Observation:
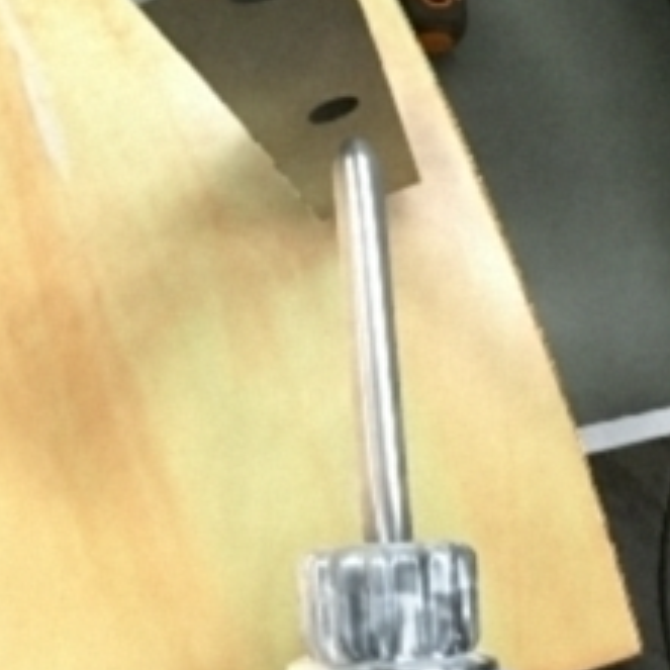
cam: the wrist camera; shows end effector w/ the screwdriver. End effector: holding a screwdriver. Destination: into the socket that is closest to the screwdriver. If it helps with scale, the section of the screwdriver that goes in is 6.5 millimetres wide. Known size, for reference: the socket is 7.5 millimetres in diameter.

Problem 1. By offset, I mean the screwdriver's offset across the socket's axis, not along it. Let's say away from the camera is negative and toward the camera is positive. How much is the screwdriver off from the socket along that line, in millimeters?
+3.0 mm
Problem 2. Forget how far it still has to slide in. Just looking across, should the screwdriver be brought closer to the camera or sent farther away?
farther away
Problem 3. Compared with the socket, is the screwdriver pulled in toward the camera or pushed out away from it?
Pulled in
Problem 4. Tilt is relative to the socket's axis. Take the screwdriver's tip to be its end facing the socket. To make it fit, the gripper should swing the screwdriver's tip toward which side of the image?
Left
